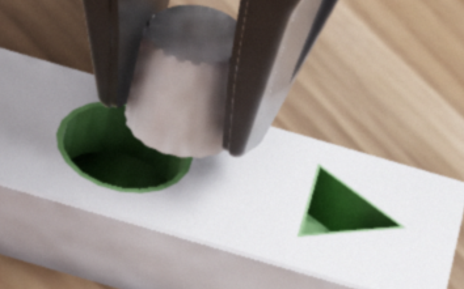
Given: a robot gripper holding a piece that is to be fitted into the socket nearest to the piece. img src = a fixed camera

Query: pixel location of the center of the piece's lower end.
(184, 120)
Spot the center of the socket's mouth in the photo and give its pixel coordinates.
(124, 146)
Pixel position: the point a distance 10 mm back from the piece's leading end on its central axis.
(192, 66)
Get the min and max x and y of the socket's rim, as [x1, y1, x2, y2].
[62, 104, 186, 188]
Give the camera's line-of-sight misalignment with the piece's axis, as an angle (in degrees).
53
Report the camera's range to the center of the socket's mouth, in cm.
44.0 cm
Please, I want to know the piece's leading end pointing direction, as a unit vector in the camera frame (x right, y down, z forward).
[-0.13, 0.79, 0.60]
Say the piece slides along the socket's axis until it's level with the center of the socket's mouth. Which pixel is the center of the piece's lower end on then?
(171, 171)
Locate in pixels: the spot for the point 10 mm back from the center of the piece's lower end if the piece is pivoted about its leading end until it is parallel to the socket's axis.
(197, 69)
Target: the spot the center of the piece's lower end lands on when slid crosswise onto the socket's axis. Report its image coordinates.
(136, 95)
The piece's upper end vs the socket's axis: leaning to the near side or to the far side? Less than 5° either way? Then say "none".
none
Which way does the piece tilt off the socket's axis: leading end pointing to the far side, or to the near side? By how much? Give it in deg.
2° to the near side
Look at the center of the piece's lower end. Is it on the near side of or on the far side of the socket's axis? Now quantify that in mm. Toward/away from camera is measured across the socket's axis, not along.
3.1 mm to the near side
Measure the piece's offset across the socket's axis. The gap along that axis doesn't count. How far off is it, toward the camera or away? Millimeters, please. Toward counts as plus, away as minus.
+3.1 mm
